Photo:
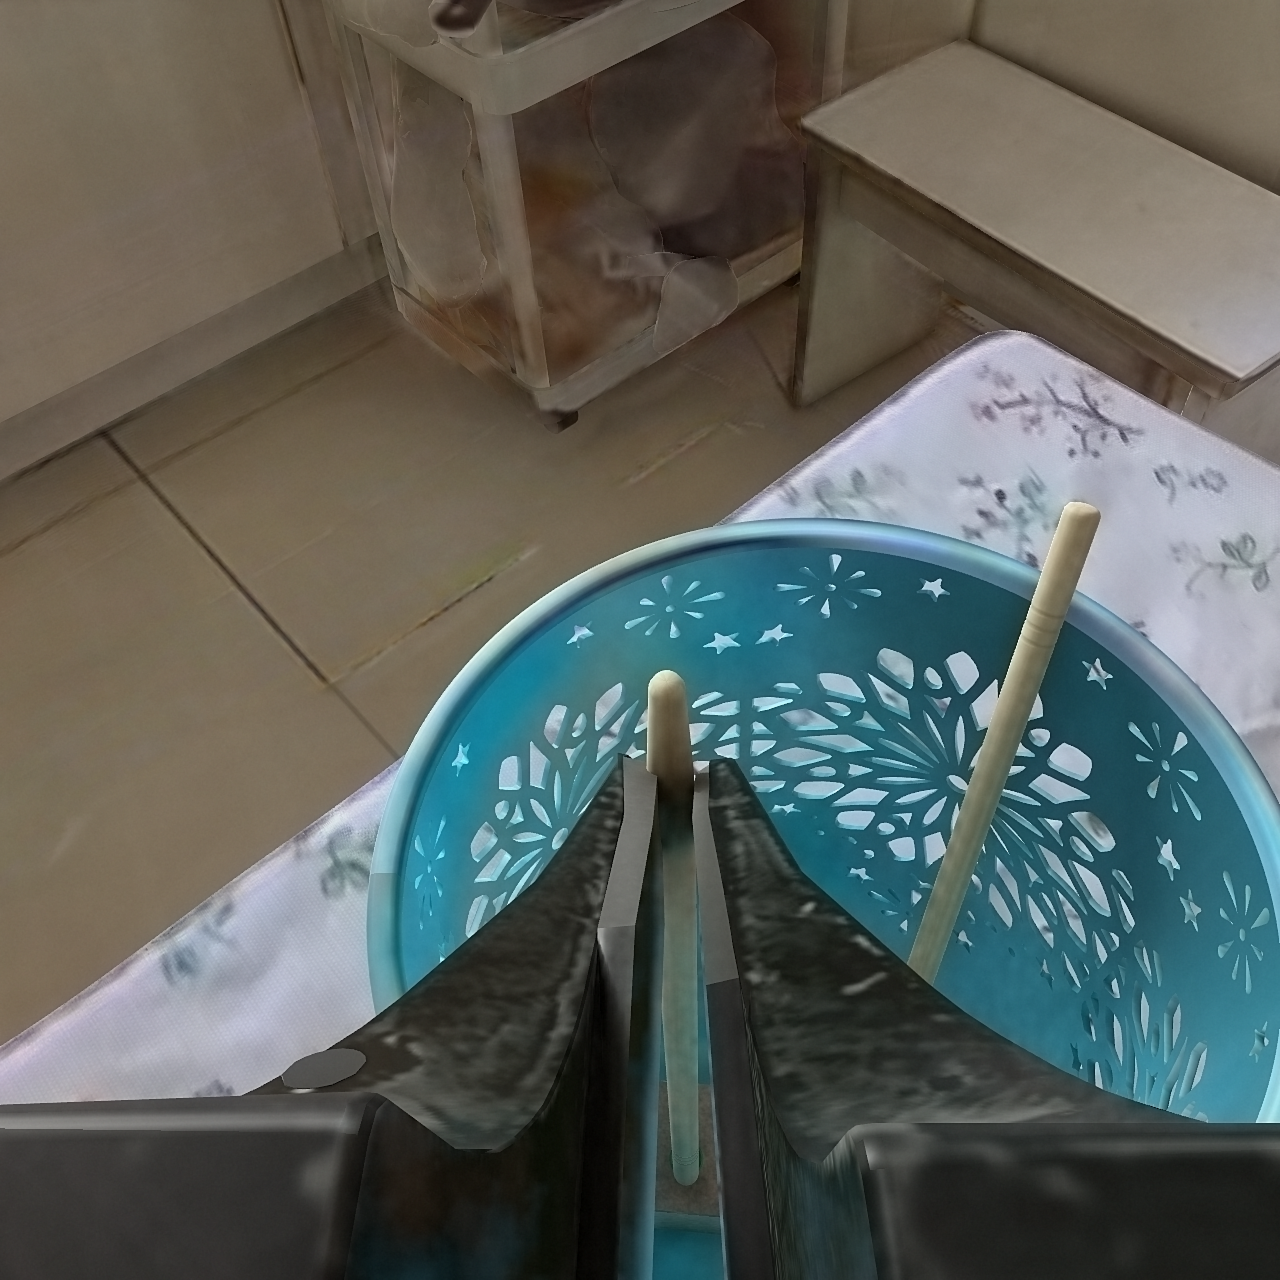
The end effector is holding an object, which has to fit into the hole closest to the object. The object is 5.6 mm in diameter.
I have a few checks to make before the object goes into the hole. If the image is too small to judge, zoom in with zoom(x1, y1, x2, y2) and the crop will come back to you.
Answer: zoom(630, 1120, 760, 1250)
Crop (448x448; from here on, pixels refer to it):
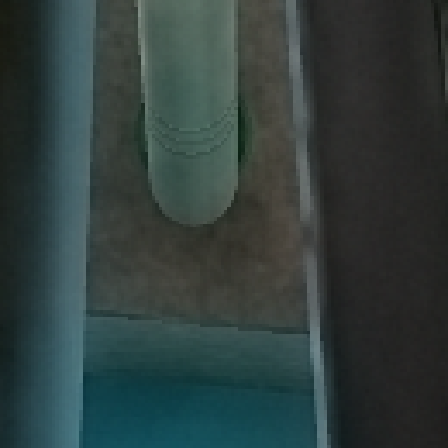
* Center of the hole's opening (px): (194, 133)
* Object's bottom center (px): (193, 183)
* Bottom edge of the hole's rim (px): (195, 189)
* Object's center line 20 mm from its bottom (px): (190, 99)
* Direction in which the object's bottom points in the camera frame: [0.04, 0.60, 0.80]
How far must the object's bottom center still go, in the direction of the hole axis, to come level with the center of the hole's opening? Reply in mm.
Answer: Hard to tell when looking along the axis: probably 0 to 19 mm. A look from the side would settle it.
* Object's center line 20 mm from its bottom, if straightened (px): (185, 99)
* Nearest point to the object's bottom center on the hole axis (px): (193, 128)
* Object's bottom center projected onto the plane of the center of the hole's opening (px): (194, 189)
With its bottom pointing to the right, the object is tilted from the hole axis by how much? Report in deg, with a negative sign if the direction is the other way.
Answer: -1
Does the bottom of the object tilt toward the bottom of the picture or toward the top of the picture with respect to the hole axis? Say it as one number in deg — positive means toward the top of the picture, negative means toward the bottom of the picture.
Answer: 0
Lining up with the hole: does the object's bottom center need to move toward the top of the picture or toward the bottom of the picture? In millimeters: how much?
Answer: 3.5 mm up
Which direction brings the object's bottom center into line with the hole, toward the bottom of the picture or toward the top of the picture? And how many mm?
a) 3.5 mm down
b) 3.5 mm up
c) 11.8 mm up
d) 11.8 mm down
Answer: b
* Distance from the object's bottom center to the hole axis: 3.5 mm
